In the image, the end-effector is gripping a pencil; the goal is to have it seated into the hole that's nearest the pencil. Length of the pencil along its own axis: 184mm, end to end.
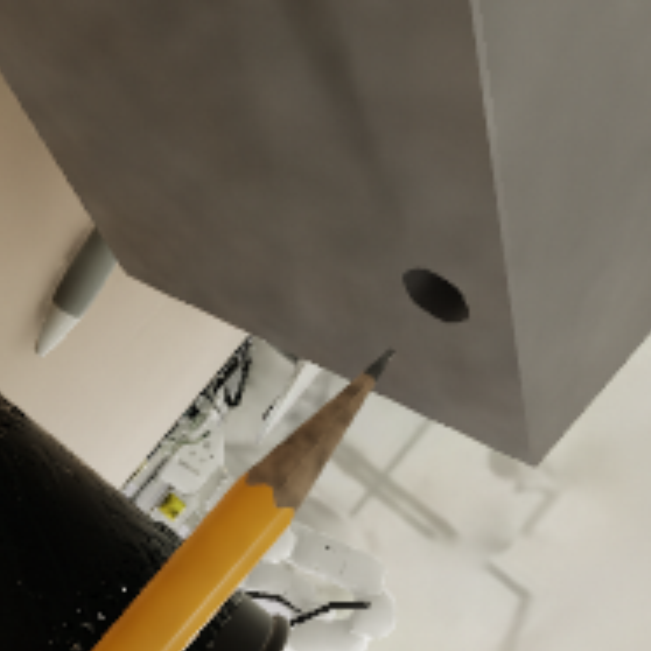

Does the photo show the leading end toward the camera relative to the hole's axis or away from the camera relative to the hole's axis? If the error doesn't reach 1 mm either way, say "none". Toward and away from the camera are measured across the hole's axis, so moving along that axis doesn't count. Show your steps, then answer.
Leading end at (392, 350), hole at (435, 296)
Gap along the axis ≈ 5.7 mm
Pushed straight in, it lands at (428, 307)
Its miss has a component of 13.1 px away from the camera
Scale that way ≈ 4.83 px/mm
Offset = 13.1 / 4.83 = 2.7 mm
=> Away
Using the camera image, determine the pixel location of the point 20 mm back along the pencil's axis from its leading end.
(265, 499)
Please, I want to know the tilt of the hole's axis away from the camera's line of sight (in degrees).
64°
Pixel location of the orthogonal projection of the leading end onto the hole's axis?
(398, 340)
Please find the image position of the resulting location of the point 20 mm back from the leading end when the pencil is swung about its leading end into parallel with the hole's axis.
(266, 500)
